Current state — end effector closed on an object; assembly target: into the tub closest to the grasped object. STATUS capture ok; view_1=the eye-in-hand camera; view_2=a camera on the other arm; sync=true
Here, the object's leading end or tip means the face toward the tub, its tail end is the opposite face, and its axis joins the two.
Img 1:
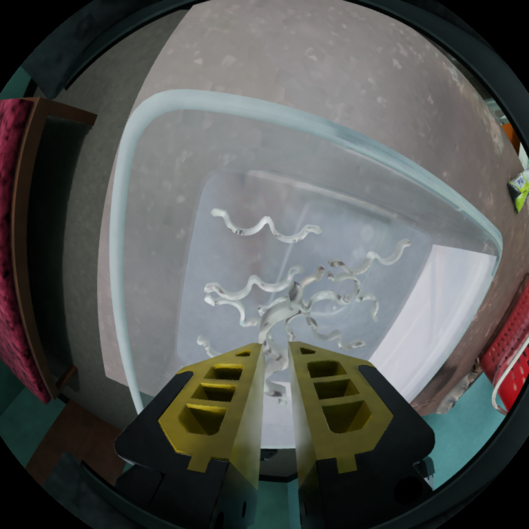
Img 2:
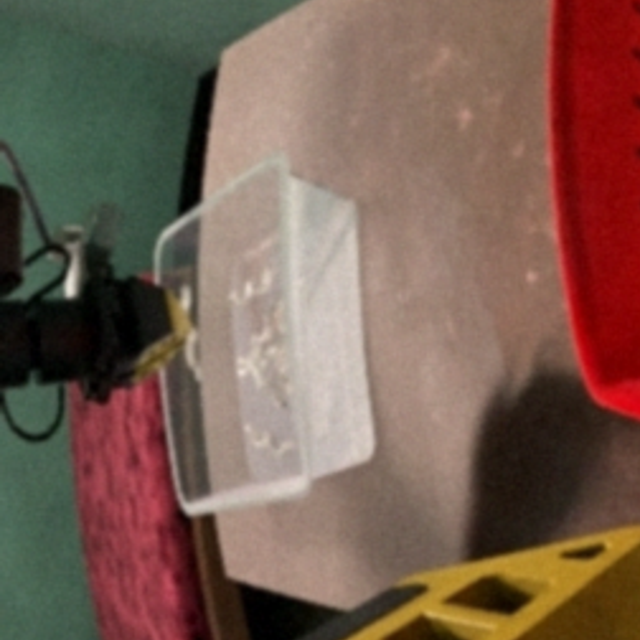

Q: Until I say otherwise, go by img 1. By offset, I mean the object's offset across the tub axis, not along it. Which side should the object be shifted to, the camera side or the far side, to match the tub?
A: The far side, 31.7 mm.
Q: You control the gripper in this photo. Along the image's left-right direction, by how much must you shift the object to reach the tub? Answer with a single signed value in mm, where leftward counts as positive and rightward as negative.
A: -23.4 mm
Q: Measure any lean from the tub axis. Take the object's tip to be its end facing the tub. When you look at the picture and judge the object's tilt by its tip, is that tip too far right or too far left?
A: The tip is too far right.
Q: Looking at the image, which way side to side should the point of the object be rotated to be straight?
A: Left
